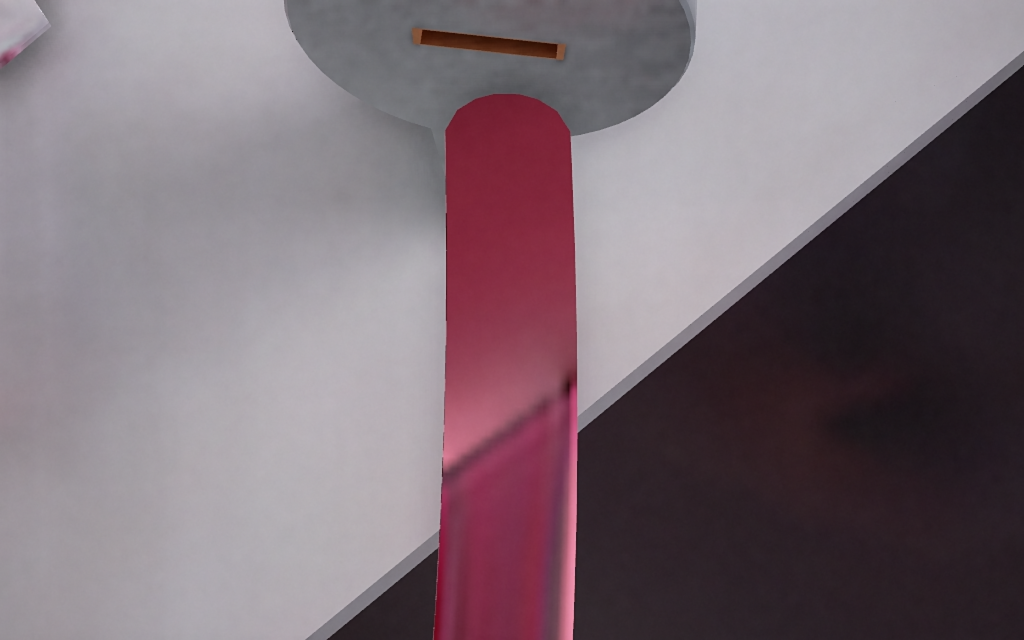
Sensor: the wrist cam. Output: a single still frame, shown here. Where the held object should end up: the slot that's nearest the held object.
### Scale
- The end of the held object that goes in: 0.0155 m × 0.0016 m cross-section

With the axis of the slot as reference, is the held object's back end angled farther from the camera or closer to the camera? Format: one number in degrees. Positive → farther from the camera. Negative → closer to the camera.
+6
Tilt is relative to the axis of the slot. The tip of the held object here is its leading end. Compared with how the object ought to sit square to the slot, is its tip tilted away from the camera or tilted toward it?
Toward it
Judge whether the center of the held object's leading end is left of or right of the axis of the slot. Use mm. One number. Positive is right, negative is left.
+3.5
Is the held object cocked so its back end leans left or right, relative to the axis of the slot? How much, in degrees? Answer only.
Right, 4°
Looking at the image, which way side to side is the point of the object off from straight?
Left
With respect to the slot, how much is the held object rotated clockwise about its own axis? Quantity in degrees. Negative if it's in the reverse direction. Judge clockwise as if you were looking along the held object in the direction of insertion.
+5
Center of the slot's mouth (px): (488, 44)
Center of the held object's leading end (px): (511, 96)
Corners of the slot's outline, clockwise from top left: (419, 29), (558, 44), (556, 58), (420, 43)
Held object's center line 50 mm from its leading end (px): (496, 516)
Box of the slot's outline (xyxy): [419, 29, 558, 58]
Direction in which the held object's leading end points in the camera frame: [0.03, -0.98, 0.21]
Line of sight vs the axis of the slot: 57°
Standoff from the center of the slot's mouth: 7.1 mm
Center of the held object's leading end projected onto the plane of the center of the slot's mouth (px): (516, 45)
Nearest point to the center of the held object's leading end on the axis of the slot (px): (482, 94)
